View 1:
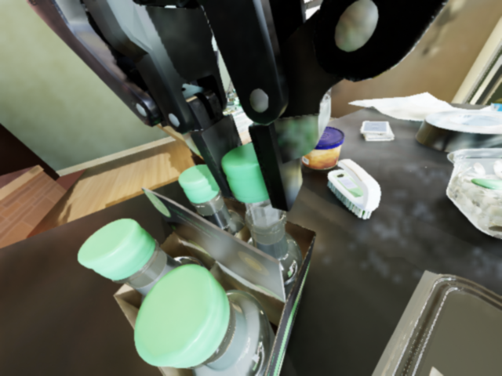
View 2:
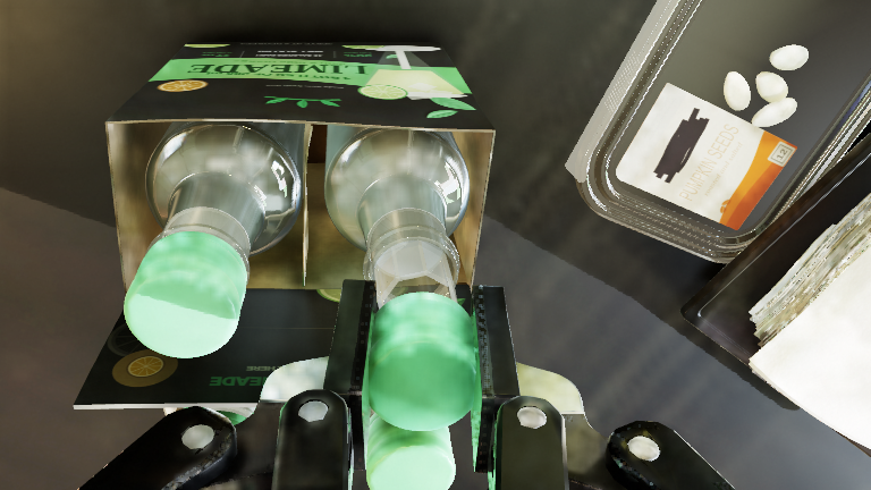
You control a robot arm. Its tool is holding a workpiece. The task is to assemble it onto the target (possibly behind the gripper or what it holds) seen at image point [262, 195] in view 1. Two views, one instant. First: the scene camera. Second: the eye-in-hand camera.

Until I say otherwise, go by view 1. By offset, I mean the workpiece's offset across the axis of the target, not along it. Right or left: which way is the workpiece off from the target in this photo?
It's off to the left.
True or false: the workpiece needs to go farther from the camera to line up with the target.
True
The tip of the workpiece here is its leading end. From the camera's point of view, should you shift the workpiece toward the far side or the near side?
The far side
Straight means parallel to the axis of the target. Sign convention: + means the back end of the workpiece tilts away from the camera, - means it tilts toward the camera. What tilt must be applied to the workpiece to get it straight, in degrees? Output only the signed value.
-4
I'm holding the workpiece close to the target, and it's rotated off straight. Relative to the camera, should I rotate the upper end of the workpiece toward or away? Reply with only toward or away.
toward
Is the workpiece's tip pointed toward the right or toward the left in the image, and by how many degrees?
Toward the right, 4°
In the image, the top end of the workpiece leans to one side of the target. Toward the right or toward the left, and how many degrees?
Toward the left, 4°
